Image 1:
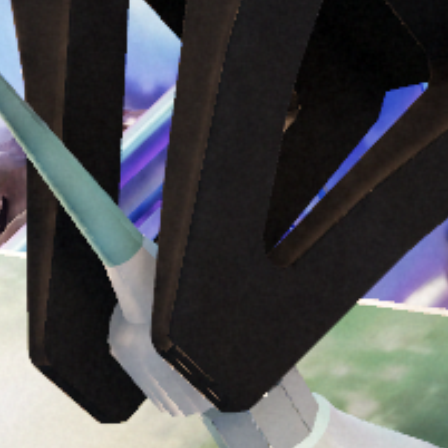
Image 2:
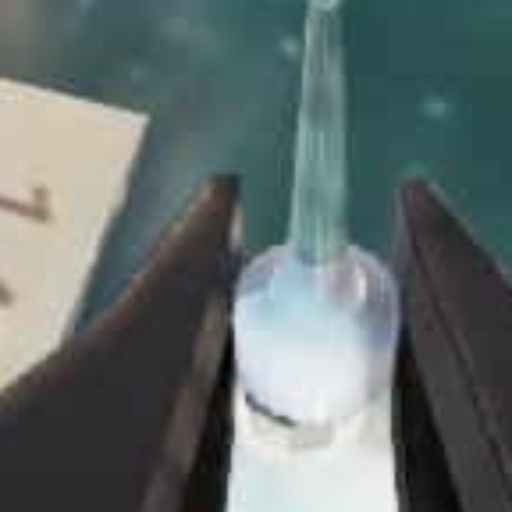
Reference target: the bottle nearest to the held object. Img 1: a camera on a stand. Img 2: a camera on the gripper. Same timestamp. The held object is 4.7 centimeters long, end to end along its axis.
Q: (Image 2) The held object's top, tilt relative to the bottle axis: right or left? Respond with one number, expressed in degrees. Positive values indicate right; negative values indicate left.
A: 1

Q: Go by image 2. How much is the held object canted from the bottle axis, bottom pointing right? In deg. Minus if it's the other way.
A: -1

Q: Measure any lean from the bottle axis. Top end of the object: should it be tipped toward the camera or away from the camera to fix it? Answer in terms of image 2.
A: toward

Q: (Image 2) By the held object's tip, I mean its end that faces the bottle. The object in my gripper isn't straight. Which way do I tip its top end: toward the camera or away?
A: Toward the camera.

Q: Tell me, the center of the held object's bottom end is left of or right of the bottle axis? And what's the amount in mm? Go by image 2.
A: 1.9 mm right

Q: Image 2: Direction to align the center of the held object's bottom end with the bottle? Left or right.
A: Left

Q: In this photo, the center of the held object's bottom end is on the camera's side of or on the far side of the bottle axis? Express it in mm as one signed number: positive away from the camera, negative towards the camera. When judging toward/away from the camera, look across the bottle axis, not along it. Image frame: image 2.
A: 0.3
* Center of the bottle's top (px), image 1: [240, 380]
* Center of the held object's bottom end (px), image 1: [213, 363]
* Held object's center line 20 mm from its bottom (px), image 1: [116, 239]
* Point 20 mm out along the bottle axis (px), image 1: [155, 244]
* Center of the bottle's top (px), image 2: [296, 373]
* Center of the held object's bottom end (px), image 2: [315, 356]
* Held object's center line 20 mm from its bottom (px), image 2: [318, 233]
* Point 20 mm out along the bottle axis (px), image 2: [293, 275]
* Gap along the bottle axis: 3.1 mm
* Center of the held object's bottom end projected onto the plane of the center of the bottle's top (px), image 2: [315, 370]
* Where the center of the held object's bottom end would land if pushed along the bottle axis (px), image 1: [226, 383]
